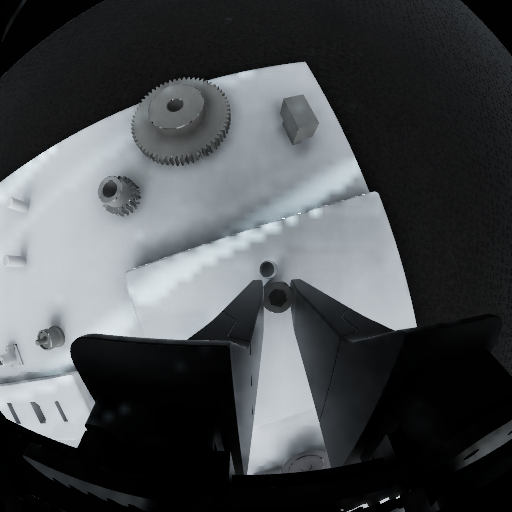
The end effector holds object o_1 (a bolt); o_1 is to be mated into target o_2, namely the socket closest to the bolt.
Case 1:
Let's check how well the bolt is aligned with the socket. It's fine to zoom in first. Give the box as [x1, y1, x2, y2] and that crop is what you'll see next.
[240, 250, 340, 350]
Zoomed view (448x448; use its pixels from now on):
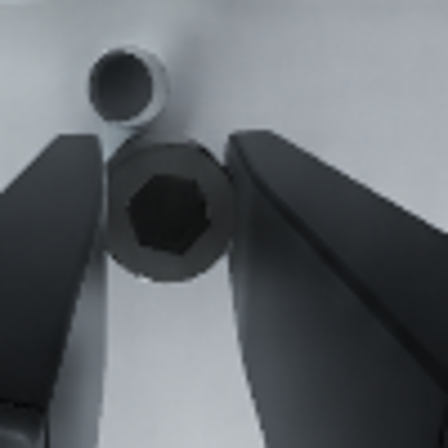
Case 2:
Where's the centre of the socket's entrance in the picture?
(128, 85)
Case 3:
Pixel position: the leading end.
(147, 168)
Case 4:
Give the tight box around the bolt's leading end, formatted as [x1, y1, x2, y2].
[110, 132, 183, 204]
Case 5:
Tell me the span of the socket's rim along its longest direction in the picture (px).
80
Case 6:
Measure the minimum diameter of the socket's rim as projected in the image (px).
78
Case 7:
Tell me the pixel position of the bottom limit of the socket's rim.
(128, 125)
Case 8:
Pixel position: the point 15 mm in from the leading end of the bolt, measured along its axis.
(157, 190)
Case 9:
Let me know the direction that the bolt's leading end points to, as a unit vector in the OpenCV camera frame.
[0.00, -0.02, 1.00]
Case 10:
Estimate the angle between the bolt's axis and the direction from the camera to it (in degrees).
9
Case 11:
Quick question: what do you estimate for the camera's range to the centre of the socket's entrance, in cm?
13.3 cm
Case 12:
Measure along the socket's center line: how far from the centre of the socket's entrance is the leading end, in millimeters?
Hard to tell when looking along the axis: roughly 0 to 4 mm. A look from the side would settle it.
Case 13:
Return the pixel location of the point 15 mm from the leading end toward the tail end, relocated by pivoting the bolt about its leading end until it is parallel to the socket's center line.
(163, 177)
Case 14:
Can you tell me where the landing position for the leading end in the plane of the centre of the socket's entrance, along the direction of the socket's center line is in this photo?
(146, 168)
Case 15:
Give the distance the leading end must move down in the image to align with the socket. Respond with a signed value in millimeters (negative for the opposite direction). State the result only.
-9.3
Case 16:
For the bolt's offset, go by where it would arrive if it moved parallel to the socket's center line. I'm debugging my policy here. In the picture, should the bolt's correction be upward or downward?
Upward
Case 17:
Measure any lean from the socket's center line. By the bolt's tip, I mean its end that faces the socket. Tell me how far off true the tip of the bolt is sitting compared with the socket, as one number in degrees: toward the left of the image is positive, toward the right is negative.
-2°
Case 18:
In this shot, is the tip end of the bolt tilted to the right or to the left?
It's tilted to the right.
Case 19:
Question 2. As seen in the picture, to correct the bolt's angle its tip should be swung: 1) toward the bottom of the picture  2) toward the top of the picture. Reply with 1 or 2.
1
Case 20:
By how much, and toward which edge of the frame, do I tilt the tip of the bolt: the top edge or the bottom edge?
5° toward the bottom edge
